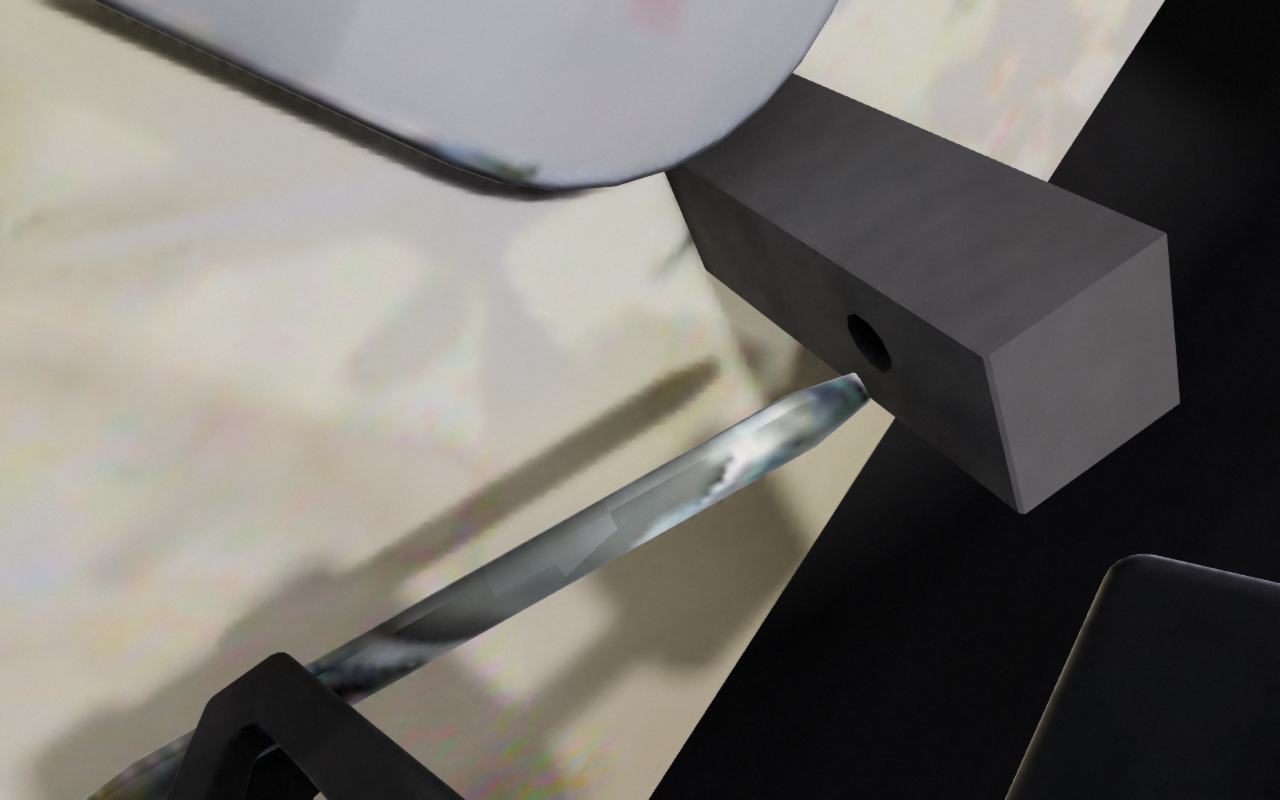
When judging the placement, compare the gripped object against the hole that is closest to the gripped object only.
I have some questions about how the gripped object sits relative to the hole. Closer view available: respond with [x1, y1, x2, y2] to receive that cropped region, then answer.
[620, 220, 950, 550]
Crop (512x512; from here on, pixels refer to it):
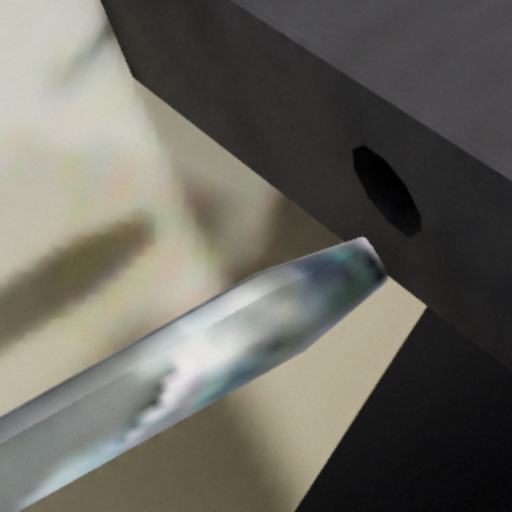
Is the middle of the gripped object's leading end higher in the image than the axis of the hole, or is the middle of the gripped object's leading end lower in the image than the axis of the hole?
Lower
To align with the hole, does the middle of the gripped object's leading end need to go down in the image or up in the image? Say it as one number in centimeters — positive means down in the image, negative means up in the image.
-0.5
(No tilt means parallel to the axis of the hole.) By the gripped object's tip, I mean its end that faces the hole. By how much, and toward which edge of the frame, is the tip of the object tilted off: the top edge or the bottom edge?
5° toward the bottom edge
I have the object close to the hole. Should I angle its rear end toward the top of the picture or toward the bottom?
Bottom
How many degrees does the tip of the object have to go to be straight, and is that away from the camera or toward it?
10°, away from the camera
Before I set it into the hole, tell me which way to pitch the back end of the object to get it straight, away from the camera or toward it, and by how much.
Toward the camera by 10°
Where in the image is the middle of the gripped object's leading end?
(375, 258)
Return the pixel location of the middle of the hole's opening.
(386, 191)
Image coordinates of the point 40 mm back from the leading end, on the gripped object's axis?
(24, 454)
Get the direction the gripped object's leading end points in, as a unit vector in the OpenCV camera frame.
[0.87, -0.49, -0.05]
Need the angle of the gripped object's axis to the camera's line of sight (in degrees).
83°
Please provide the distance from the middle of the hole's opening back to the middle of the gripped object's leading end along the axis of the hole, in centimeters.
0.5 cm
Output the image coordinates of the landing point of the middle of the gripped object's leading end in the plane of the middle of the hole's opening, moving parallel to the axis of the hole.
(415, 231)
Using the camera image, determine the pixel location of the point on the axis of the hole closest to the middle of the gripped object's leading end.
(347, 218)
